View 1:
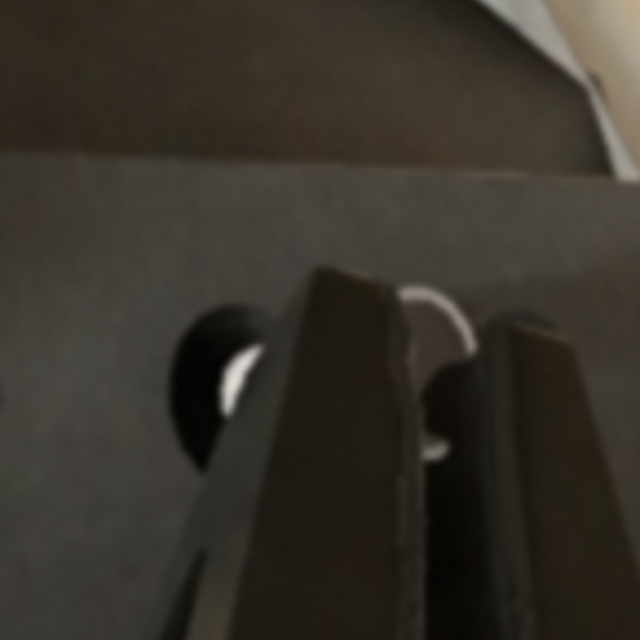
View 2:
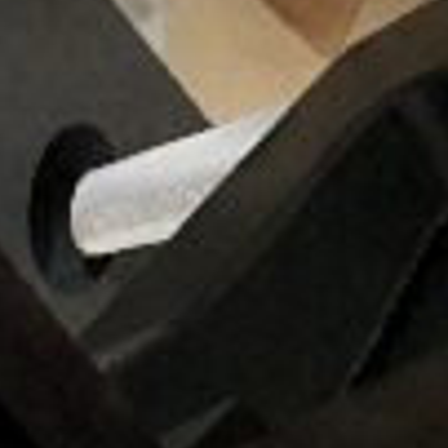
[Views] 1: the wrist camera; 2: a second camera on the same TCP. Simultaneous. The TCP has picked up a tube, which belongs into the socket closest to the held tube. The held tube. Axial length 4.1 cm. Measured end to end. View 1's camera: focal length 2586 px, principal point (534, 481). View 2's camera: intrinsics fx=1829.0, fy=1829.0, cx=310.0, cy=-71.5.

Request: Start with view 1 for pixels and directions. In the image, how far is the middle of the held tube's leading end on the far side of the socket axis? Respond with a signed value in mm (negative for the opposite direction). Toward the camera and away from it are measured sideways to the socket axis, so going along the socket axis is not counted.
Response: +0.4
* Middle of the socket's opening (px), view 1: (242, 398)
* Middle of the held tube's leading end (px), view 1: (257, 398)
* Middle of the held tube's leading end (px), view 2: (95, 211)
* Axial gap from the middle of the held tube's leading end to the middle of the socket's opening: 1.4 mm
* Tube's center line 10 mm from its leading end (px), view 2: (192, 184)
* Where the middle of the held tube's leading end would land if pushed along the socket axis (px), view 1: (247, 399)
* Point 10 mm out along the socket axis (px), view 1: (312, 391)
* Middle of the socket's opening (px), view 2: (77, 208)
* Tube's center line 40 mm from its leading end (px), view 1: (416, 373)
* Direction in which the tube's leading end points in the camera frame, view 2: [-0.72, 0.28, 0.64]
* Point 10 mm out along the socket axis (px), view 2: (194, 200)
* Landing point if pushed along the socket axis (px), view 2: (79, 212)
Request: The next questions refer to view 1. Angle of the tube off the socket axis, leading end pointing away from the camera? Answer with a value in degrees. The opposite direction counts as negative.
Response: +15
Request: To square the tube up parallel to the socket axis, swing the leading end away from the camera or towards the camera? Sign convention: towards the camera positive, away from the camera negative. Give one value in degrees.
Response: +15
